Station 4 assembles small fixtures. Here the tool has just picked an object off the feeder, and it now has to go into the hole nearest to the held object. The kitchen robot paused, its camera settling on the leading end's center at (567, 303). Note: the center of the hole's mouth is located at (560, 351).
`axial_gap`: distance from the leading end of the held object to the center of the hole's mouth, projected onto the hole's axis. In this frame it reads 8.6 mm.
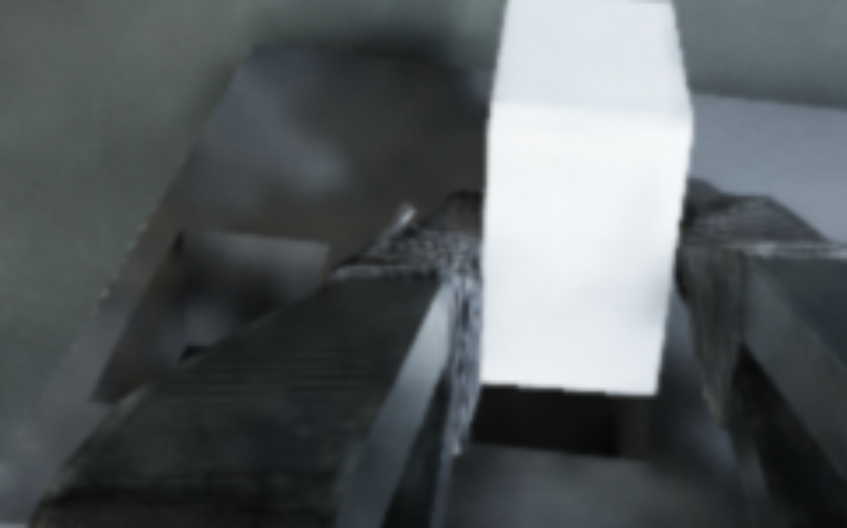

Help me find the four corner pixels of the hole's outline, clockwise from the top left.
(486, 261), (636, 278), (652, 462), (466, 442)
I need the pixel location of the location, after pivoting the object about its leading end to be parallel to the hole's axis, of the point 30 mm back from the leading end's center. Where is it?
(597, 112)
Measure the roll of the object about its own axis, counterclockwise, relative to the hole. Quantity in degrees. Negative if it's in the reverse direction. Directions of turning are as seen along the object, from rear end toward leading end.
-0.9
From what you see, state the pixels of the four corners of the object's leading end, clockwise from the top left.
(498, 222), (641, 233), (654, 402), (476, 389)
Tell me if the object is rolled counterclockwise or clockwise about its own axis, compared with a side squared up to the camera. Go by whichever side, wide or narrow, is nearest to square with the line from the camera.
counterclockwise
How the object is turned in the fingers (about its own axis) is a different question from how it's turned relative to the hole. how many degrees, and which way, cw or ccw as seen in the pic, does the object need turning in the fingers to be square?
2.8° ccw
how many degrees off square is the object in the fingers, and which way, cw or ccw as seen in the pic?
2.8° cw
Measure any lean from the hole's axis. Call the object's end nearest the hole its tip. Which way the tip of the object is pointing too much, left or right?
It points too much to the right.
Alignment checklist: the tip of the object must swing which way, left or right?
left
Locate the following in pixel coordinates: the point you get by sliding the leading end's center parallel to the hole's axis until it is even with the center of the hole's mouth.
(560, 351)
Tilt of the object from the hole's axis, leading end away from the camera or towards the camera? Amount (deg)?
towards, 0.3 degrees
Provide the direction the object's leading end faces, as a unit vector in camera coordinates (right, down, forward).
[-0.06, 0.89, 0.45]
